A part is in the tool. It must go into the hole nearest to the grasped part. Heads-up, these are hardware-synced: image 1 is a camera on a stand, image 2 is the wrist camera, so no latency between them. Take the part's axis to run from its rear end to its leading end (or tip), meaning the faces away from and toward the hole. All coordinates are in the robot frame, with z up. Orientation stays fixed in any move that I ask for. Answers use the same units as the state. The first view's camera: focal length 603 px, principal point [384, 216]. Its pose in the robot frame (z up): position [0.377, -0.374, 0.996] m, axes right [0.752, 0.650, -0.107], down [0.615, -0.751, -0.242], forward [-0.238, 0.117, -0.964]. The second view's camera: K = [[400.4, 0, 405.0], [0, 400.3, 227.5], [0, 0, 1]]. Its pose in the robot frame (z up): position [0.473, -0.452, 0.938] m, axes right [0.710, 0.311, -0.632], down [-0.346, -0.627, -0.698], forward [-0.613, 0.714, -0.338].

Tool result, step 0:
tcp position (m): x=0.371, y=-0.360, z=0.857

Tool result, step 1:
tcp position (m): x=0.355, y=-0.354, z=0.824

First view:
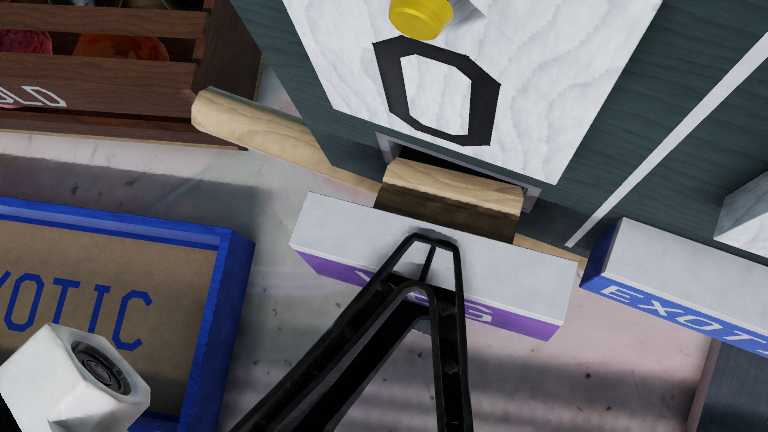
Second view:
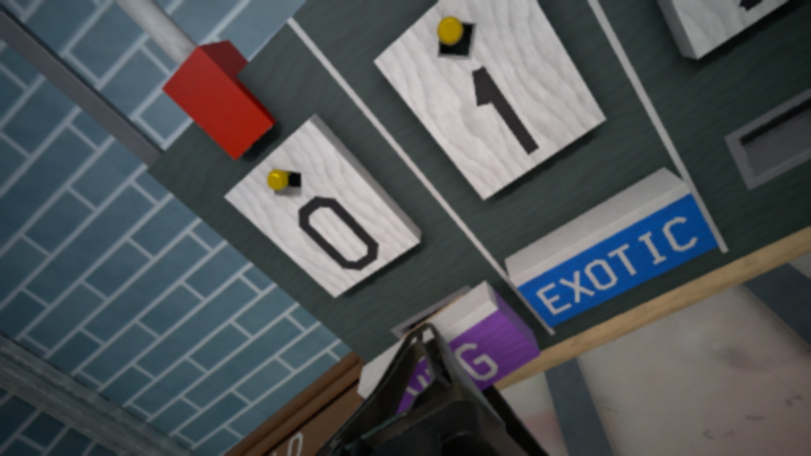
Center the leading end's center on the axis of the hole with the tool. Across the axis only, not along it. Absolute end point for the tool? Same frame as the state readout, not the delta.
x=0.353, y=-0.355, z=0.821
